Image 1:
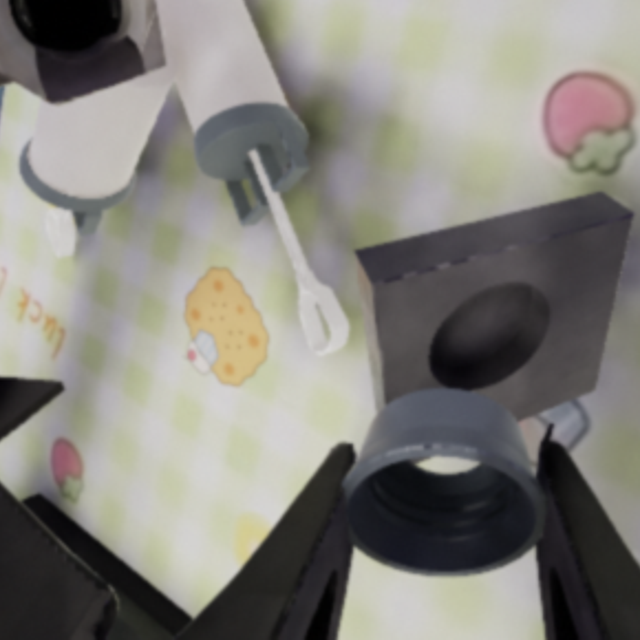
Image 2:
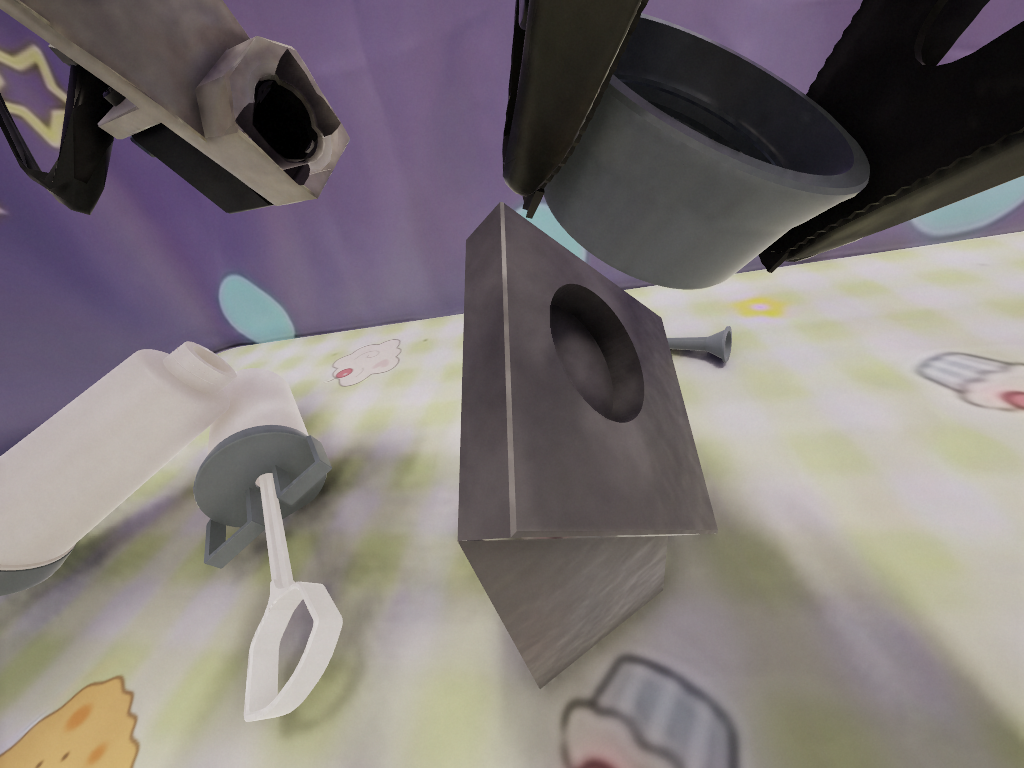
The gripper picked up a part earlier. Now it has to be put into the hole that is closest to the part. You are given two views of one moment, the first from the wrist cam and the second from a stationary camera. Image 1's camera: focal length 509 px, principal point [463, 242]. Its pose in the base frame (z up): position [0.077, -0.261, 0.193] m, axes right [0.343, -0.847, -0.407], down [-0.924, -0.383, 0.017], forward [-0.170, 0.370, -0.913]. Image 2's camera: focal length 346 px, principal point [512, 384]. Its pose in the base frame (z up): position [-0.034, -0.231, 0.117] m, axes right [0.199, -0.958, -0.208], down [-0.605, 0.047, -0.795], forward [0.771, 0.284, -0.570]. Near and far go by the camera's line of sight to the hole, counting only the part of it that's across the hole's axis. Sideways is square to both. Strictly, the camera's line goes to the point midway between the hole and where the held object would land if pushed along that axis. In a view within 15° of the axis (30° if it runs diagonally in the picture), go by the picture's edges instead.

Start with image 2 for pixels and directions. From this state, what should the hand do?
Tilt the part's back end 20° toward the bottom of the picture and 18° to the far side, pivoting on its leading end. Shift the part 17.4 mm toward the bottom of the picture and 15.9 mm to the far side. Then guide it straight in.
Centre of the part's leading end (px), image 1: [445, 443]
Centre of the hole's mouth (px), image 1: [492, 339]
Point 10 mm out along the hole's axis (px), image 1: [512, 366]
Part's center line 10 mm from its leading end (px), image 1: [443, 490]
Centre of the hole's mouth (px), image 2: [601, 350]
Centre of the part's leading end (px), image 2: [640, 212]
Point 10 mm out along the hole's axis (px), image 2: [641, 330]
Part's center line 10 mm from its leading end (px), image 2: [687, 137]
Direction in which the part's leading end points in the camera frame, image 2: [-0.24, 0.48, 0.84]
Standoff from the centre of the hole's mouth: 24.4 mm
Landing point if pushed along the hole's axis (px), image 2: [526, 298]
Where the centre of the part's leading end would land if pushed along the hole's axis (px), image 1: [403, 359]
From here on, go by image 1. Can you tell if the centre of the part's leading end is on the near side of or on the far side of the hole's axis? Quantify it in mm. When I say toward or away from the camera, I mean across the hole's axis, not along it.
11.5 mm to the near side
